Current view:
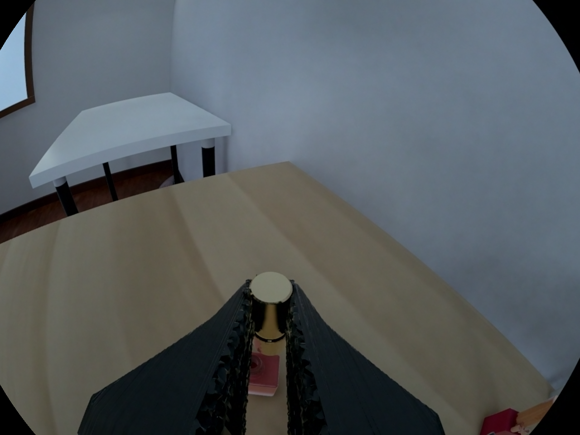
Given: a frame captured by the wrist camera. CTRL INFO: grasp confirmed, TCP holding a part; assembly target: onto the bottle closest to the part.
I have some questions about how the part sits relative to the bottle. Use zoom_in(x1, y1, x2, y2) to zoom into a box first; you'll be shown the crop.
zoom_in(210, 290, 320, 400)
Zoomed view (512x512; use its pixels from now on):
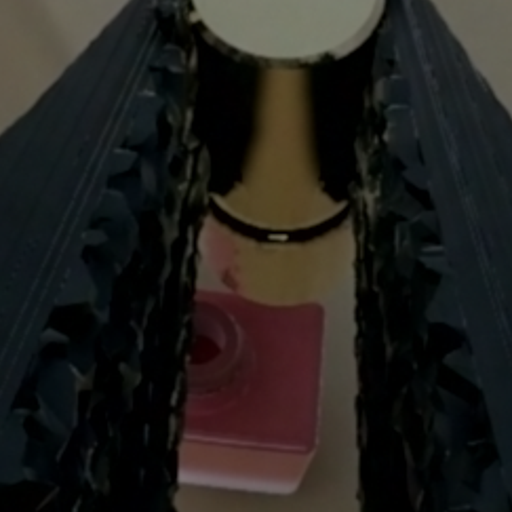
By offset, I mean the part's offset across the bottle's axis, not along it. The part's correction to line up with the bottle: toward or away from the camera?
Toward
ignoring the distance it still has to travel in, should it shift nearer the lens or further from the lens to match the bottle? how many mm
nearer the lens, 7.8 mm
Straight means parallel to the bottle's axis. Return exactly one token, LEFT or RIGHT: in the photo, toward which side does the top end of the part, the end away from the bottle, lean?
LEFT
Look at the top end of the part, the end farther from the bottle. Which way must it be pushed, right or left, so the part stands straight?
Right
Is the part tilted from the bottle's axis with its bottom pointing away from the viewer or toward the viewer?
toward
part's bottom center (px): (281, 233)
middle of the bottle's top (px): (195, 338)
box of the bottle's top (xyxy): [151, 299, 239, 378]
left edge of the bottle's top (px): (151, 333)
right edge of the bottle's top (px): (240, 342)
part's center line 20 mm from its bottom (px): (282, 141)
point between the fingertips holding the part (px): (287, 9)
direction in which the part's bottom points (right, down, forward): [-0.07, 0.83, 0.55]
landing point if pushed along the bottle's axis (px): (272, 286)
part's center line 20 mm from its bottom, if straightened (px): (295, 153)
